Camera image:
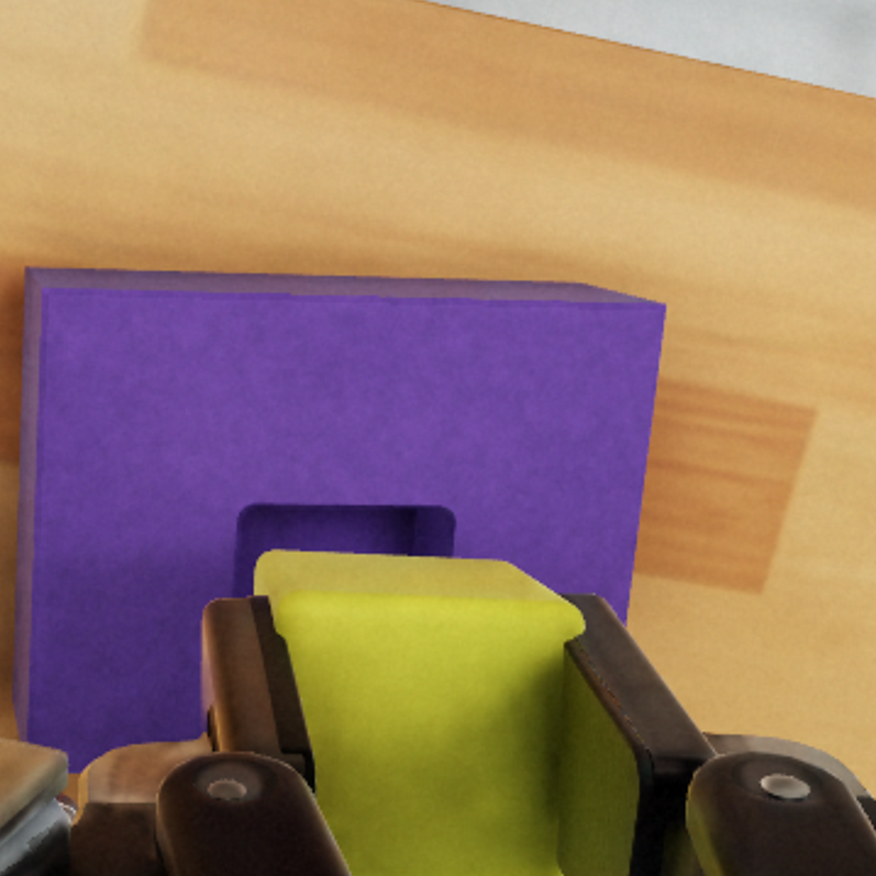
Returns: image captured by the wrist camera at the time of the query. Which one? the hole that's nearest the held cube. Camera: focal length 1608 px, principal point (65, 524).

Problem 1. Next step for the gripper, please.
Swing the held cube's tail end 8° right and 7° toward the bottom of the picture, pivoting on its leading end. Move the held cube 0.6 cm right and 0.4 cm toward the bottom of the picture. Then push it straight in.
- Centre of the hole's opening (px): (339, 612)
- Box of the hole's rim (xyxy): [224, 503, 457, 716]
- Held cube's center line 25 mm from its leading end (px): (416, 738)
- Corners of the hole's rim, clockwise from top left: (238, 503), (457, 506), (436, 715), (224, 716)
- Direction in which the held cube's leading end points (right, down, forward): [0.03, -0.14, 0.99]
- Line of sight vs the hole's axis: 23°
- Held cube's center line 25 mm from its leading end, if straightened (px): (448, 766)
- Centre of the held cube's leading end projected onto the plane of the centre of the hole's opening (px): (295, 582)
